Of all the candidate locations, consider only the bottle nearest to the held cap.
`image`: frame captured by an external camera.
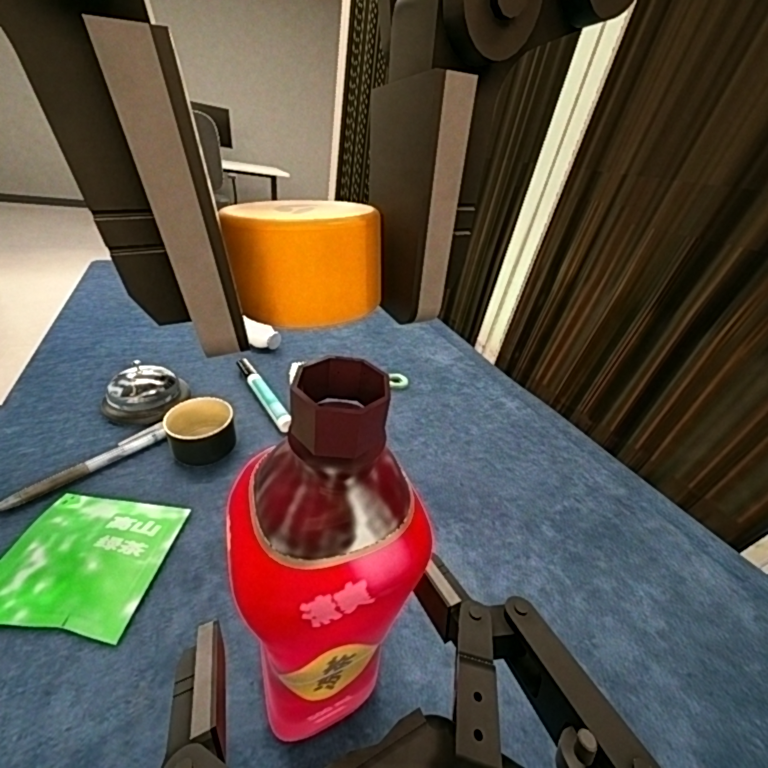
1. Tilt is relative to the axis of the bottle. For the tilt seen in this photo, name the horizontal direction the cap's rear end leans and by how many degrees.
Left, 7°

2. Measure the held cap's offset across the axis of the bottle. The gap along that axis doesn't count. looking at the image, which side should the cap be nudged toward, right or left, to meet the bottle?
right

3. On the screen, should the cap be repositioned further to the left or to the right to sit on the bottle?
It should be repositioned further to the right.

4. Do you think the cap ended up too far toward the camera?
No
